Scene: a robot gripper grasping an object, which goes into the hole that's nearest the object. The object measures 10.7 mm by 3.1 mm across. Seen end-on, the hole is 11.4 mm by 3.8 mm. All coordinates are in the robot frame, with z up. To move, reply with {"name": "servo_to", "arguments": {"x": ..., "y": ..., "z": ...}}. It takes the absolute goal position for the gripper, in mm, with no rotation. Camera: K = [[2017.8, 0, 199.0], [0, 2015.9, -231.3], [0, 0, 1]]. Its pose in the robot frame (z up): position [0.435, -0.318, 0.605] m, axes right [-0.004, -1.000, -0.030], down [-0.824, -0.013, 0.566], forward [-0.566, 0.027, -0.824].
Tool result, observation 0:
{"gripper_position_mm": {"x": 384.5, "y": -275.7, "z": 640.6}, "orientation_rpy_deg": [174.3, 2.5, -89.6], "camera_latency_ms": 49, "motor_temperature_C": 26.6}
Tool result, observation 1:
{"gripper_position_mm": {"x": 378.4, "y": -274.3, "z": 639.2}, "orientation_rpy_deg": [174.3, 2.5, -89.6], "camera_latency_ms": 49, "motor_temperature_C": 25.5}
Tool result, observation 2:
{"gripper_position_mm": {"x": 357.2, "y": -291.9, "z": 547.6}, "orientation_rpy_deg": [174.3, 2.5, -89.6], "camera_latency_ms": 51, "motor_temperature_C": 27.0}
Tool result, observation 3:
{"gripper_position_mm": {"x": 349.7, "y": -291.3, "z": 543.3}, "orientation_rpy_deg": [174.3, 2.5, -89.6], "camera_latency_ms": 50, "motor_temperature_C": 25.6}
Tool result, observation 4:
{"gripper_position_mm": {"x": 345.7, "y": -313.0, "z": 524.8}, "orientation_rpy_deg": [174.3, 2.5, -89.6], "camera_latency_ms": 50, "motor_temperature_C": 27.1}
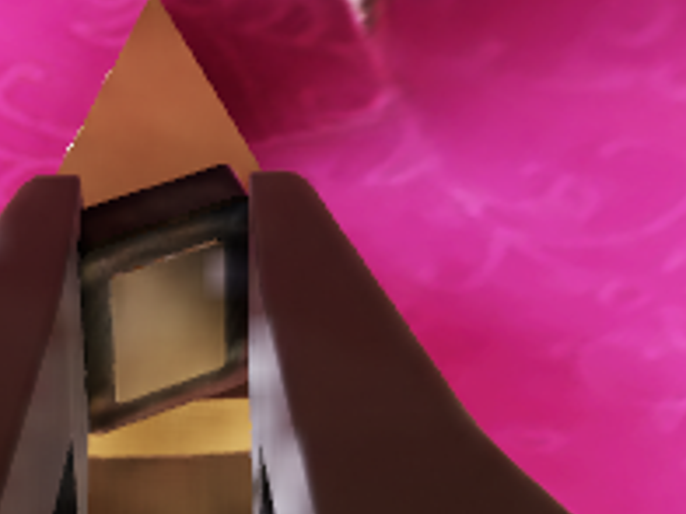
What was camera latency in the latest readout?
50 ms

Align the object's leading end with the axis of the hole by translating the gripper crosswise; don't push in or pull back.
{"name": "servo_to", "arguments": {"x": 345.7, "y": -313.3, "z": 525.5}}
